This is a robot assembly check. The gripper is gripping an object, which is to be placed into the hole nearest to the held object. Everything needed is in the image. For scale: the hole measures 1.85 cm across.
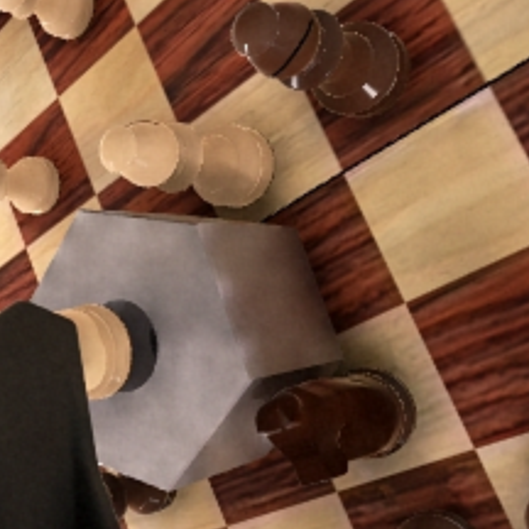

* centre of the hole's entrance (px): [120, 345]
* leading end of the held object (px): [96, 351]
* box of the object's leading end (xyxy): [63, 304, 133, 398]
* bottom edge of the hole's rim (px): [126, 392]
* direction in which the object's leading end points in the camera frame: [0.69, -0.06, 0.72]
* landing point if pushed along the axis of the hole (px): [127, 347]
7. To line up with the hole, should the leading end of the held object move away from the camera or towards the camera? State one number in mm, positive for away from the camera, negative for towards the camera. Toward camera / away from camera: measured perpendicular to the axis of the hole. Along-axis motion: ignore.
1.8
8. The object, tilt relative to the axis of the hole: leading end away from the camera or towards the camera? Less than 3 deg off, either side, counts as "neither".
neither
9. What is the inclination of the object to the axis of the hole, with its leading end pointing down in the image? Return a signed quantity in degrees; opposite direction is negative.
0
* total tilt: 1 deg
